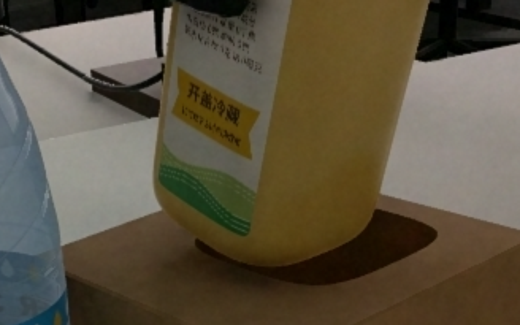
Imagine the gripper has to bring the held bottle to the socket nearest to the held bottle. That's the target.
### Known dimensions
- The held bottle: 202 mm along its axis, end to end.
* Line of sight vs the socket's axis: 69°
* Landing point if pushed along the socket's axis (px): (259, 241)
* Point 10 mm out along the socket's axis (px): (314, 208)
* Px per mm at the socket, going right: 3.1
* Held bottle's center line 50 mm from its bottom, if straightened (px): (254, 61)
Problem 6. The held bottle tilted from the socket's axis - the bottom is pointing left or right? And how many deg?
Left, 11°
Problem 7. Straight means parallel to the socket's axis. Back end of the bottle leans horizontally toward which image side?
Right
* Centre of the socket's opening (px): (314, 237)
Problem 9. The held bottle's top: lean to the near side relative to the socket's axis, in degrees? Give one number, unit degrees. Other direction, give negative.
9
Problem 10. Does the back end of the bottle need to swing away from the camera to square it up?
Yes
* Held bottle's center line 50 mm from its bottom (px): (285, 70)
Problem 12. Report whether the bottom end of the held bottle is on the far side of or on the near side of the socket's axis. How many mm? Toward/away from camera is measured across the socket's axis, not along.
Near side, 2.3 mm
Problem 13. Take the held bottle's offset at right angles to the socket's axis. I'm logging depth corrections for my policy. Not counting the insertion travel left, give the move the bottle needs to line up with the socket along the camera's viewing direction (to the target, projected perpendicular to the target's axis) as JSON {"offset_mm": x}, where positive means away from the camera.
{"offset_mm": 2.3}
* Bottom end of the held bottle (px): (259, 214)
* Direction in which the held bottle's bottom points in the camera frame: [-0.09, 0.78, 0.62]
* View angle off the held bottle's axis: 61°
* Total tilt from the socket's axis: 14°
